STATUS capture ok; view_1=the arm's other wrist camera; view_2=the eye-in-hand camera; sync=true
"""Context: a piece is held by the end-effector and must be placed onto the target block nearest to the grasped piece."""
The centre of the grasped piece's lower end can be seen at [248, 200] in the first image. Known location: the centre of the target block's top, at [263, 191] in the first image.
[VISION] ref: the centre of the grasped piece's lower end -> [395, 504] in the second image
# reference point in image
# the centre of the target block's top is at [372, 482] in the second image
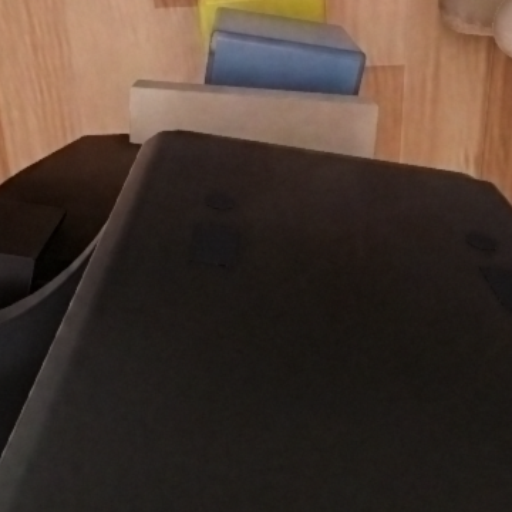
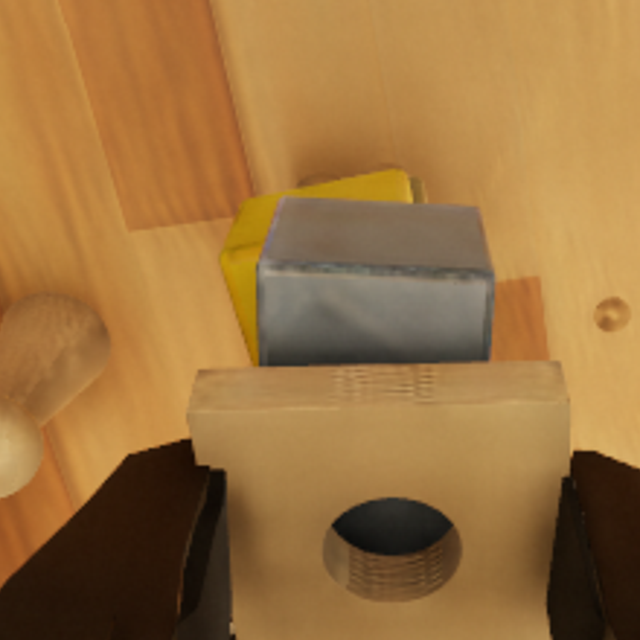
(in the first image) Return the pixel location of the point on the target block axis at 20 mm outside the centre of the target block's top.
[267, 239]
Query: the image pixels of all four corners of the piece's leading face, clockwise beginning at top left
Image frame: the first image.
[136, 80], [370, 90], [349, 308], [135, 301]
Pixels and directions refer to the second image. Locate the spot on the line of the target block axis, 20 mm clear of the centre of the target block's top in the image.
[369, 569]
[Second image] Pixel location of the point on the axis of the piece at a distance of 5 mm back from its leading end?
[395, 529]
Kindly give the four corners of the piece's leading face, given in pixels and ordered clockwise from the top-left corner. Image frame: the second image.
[197, 369], [561, 348], [559, 615], [253, 638]
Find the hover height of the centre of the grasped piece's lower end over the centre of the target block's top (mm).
5.4 mm
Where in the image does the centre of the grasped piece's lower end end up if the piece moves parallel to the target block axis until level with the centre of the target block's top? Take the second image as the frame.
[395, 482]
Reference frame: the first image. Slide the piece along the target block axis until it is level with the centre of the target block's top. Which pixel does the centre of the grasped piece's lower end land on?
[248, 188]
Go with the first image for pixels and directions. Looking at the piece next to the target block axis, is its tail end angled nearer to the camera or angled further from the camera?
nearer
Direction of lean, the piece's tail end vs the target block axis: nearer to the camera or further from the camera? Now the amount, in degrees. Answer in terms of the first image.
nearer, 7°
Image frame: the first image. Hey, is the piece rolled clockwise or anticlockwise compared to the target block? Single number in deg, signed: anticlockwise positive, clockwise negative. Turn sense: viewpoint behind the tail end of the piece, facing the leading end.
6
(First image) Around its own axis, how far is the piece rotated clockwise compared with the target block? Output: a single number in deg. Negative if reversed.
-6
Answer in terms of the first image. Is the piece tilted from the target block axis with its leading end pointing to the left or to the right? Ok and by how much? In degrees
left, 1°
